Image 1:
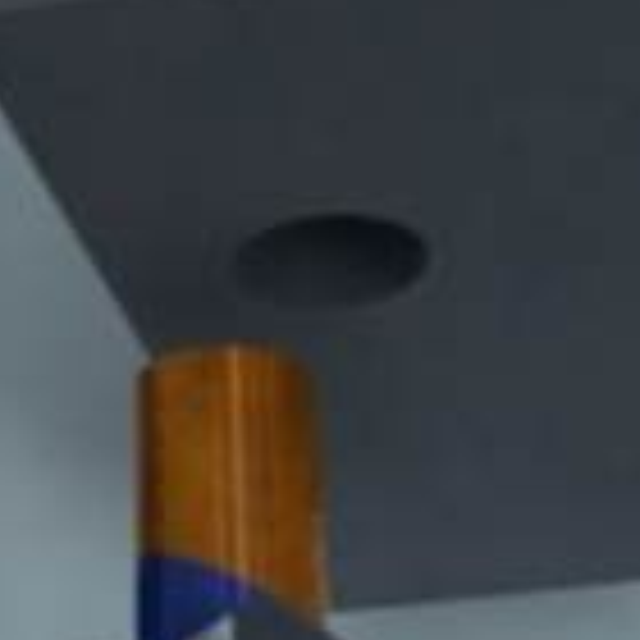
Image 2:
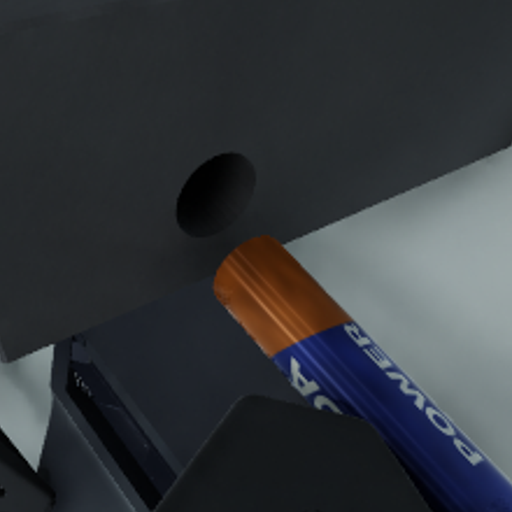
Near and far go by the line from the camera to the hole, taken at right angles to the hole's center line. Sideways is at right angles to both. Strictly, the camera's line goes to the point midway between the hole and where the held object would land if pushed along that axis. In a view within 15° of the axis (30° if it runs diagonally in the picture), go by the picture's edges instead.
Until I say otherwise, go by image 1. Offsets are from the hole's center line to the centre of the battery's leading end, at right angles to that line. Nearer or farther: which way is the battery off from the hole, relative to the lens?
Farther
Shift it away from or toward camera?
Toward
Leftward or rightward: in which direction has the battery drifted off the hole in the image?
Leftward
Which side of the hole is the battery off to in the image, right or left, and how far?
Left, 6 mm
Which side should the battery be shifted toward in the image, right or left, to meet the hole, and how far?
Right, 6 mm
